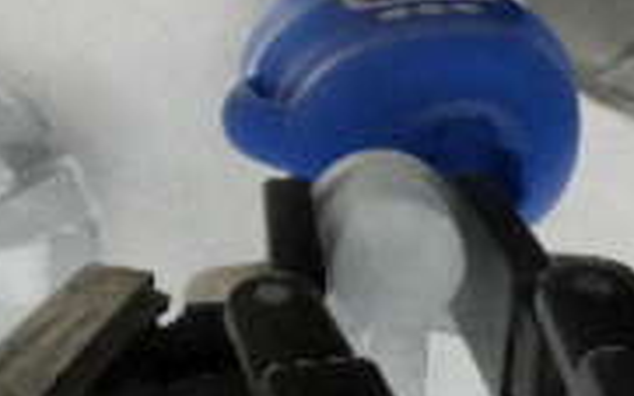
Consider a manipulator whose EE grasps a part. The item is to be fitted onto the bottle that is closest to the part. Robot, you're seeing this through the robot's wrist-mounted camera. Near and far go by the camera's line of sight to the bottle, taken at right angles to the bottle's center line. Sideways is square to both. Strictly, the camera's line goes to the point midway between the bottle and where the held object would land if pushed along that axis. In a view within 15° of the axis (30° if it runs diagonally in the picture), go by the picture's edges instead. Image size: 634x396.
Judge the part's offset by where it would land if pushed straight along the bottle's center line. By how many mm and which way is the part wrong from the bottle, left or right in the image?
17.2 mm left
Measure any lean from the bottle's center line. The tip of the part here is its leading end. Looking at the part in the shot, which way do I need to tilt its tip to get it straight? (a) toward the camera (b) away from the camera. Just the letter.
a
